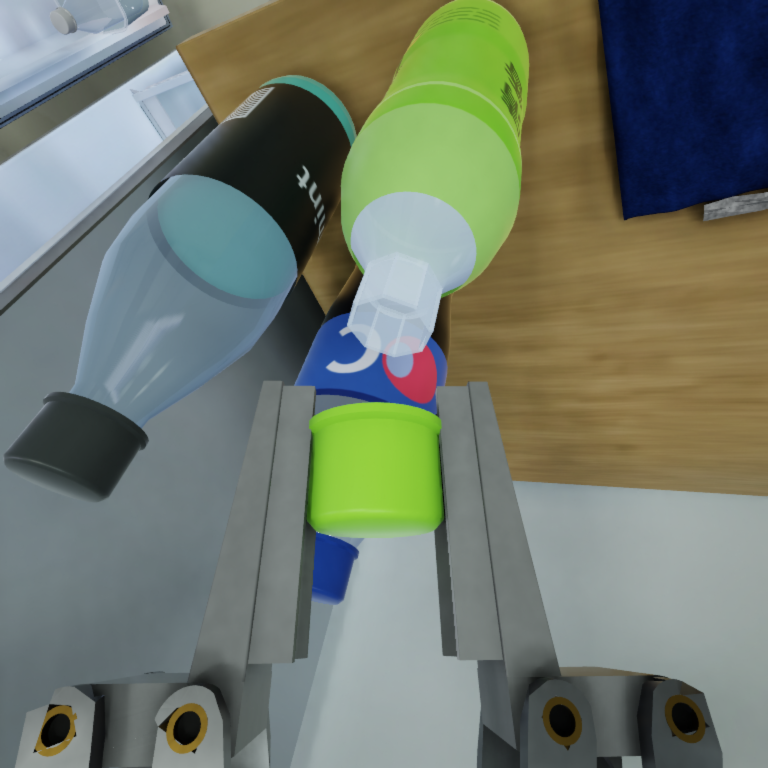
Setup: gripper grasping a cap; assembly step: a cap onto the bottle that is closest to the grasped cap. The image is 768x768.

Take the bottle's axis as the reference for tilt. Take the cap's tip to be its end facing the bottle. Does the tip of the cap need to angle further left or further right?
Further right
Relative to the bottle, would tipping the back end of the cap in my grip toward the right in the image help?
No
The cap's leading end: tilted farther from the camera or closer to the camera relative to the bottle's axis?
closer
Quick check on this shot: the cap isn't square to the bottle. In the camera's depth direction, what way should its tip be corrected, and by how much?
Away from the camera, 7°
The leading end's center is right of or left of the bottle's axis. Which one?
right
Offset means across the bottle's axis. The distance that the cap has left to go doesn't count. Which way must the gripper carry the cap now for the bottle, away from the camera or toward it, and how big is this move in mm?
Away from the camera, 5 mm.
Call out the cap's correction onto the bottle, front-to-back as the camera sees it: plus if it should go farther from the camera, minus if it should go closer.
+5 mm
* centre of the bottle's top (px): (388, 328)
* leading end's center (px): (375, 430)
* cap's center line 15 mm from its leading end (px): (375, 493)
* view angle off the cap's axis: 69 degrees
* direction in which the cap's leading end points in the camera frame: [-0.01, -0.89, 0.46]
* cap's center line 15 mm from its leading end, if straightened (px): (359, 488)
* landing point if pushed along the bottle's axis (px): (405, 320)
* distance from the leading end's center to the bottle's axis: 7 mm
